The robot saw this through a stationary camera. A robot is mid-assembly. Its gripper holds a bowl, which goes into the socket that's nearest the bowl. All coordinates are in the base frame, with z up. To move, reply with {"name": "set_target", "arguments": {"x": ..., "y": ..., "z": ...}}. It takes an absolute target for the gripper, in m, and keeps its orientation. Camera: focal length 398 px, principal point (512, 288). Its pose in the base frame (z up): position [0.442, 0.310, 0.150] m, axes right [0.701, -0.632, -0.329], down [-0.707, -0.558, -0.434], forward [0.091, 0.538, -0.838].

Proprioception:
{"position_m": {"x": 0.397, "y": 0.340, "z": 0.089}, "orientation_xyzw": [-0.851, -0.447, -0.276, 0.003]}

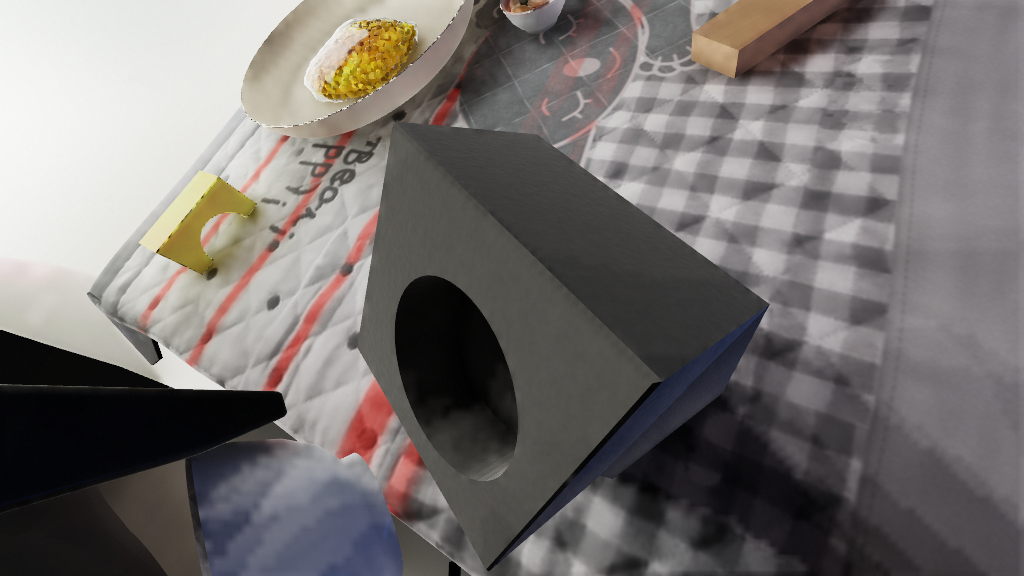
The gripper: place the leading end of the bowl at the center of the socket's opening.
{"name": "set_target", "arguments": {"x": 0.418, "y": 0.352, "z": 0.083}}
